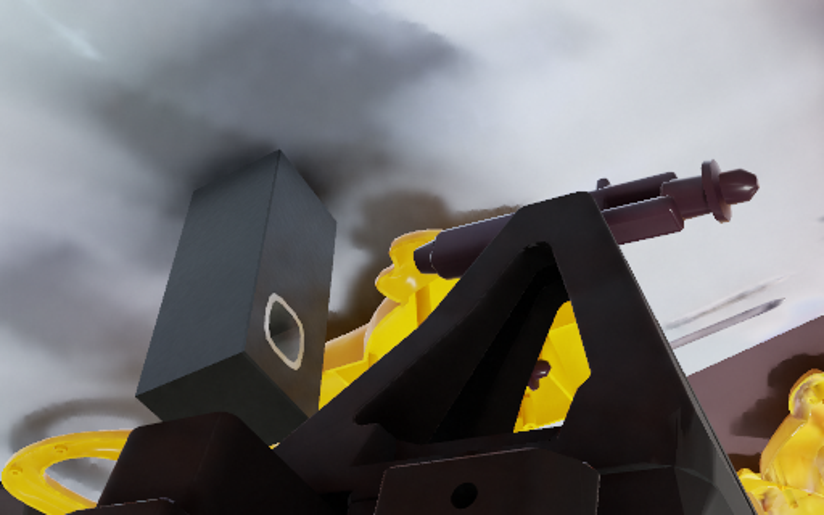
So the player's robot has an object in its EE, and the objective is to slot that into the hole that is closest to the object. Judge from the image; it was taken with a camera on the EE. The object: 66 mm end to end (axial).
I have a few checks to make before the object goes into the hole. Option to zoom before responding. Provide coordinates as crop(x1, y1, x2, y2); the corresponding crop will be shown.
crop(230, 150, 550, 470)
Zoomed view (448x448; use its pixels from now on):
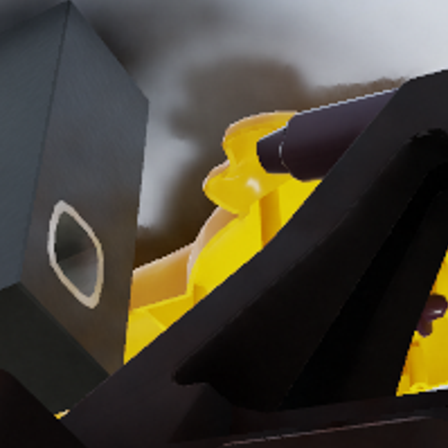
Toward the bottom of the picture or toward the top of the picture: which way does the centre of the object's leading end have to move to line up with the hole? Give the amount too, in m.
0.0025 m down
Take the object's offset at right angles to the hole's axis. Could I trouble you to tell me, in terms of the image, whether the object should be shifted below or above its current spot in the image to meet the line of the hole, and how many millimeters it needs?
Below, 2.5 mm
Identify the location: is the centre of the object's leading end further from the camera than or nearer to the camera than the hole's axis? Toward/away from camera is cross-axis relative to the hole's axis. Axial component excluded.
nearer
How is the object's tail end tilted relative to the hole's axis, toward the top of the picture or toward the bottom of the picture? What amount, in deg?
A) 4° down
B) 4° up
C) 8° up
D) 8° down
D
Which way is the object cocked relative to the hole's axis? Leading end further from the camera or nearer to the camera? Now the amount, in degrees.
11° further
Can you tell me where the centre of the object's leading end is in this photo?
(266, 156)
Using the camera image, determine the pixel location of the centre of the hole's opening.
(76, 254)
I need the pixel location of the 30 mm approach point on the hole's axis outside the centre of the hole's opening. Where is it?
(247, 183)
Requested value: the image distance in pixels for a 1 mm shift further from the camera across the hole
3.0
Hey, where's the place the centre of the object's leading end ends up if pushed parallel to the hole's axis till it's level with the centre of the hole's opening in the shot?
(60, 242)
